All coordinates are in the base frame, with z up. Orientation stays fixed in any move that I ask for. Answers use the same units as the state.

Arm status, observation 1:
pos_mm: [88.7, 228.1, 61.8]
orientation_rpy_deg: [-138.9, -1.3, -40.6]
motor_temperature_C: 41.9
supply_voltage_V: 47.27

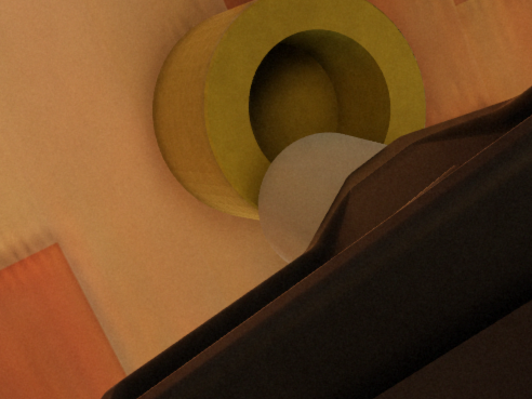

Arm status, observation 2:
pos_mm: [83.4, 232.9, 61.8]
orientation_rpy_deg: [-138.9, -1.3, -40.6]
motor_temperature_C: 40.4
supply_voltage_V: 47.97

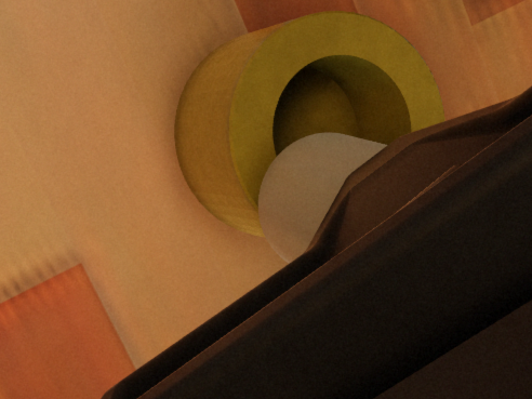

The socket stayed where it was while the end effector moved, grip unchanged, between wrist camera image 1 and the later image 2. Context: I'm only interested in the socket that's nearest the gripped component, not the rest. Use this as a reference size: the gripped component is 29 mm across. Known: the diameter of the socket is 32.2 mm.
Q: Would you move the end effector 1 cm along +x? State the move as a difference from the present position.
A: [10.0, 0.0, 0.0]
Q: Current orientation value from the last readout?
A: [-138.9, -1.3, -40.6]
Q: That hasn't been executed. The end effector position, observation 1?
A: [88.7, 228.1, 61.8]
